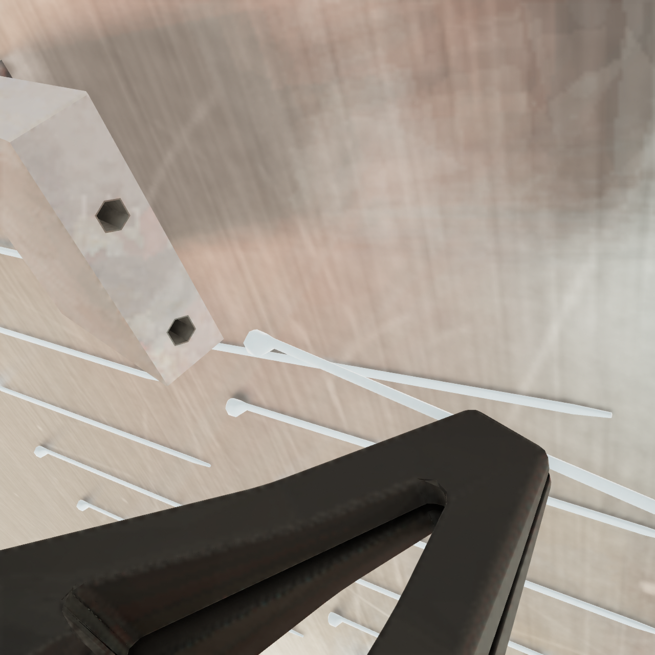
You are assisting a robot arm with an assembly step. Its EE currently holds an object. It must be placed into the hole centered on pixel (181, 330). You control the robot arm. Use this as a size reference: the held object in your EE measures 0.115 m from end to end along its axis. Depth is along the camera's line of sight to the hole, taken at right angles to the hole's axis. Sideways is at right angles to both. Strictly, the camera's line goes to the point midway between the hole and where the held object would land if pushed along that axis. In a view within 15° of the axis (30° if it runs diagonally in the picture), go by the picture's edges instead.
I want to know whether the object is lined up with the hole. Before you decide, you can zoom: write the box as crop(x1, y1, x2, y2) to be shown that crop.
crop(130, 220, 380, 470)
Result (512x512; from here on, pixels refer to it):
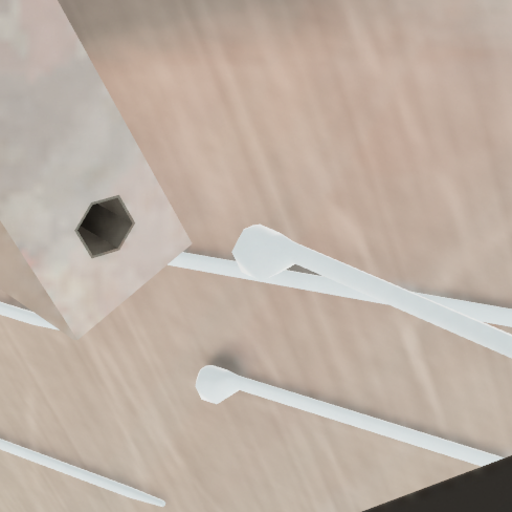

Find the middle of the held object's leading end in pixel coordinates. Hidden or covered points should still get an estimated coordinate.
(241, 244)

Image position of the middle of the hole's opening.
(105, 226)

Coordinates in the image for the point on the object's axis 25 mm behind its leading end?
(447, 334)

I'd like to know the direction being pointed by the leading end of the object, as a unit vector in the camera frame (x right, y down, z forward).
[-0.74, -0.29, 0.60]

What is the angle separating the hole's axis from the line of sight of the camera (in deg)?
36°

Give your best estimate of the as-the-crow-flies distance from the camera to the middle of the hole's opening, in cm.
14.4 cm

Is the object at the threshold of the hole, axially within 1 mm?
No

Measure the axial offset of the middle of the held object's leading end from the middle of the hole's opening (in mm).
6.6 mm

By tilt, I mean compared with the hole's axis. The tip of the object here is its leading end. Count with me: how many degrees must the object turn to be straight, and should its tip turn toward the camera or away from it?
7 degrees, away from the camera.

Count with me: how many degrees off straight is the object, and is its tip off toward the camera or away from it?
7 degrees, toward the camera.

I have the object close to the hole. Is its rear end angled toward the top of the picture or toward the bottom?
Top

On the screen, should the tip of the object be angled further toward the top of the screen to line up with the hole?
Yes

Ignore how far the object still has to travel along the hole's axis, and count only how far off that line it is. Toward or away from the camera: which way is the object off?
Away from the camera

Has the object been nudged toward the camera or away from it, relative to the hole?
Away from it
